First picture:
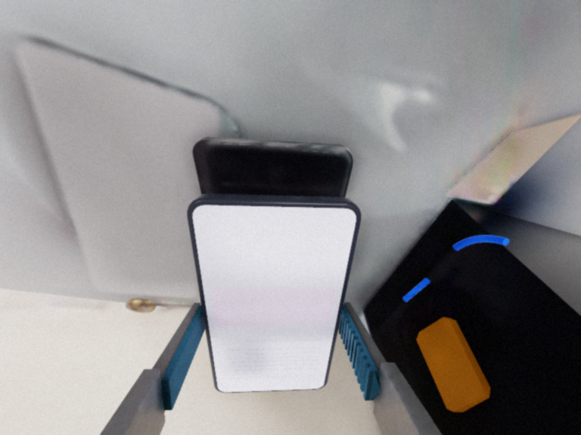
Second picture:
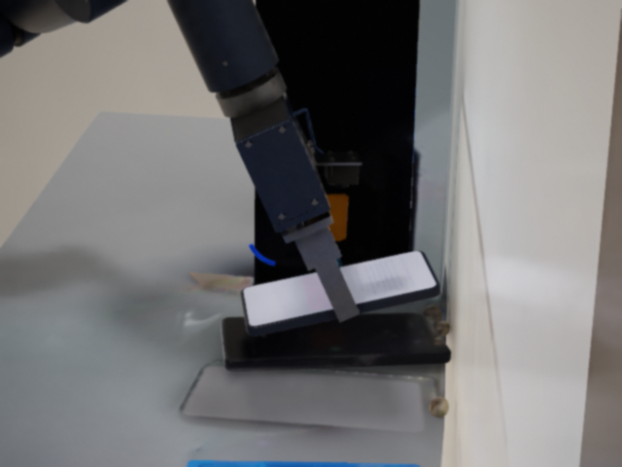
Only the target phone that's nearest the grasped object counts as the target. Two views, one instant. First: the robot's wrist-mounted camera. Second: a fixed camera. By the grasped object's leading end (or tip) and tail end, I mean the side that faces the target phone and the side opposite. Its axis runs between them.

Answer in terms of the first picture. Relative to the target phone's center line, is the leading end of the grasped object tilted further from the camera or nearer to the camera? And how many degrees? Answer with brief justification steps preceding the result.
Leading end at [273, 309]
10 mm back along its center line: [273, 322]
If it were straight, that would be at [273, 325]
The difference has a component of 1.8 px nearer to the camera
At about 0.87 px/mm, that's 1.8 / 0.87 = 2.1 mm
Its tail end leans asin(2.1 / 10) = 12° that way, so its leading end points further from the camera
So: Further, 12°
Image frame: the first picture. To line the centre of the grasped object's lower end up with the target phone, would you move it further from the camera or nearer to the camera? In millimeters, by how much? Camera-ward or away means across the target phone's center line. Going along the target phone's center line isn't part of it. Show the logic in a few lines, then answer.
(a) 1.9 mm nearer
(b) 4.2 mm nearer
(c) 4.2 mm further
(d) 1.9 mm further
The first picture: leading end at [273, 309], target phone at [274, 264]
The second picture: leading end at [339, 296], target phone at [333, 334]
Let g be the gap along the axis, d the offset away from the first picture's camera, and s the offset to the right in the first picture
s ≈ 0.1 mm
In the first picture it looks 27.3 mm out along the axis: 0.76 g + 0.65 d = 27.3
In the second picture it looks 4.1 mm across the axis (right is positive): 0.99 d - 0.15 s = 4.1
Solving: g = 32.4 mm, d = 4.2 mm
So: b
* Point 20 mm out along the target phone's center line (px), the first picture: [273, 288]
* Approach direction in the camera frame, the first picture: [-0.05, -0.61, 0.79]
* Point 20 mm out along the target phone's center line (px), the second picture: [333, 311]
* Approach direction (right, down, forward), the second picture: [-0.02, 0.94, 0.35]
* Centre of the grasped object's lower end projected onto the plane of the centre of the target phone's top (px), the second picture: [338, 334]
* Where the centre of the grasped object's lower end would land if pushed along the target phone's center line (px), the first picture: [274, 268]
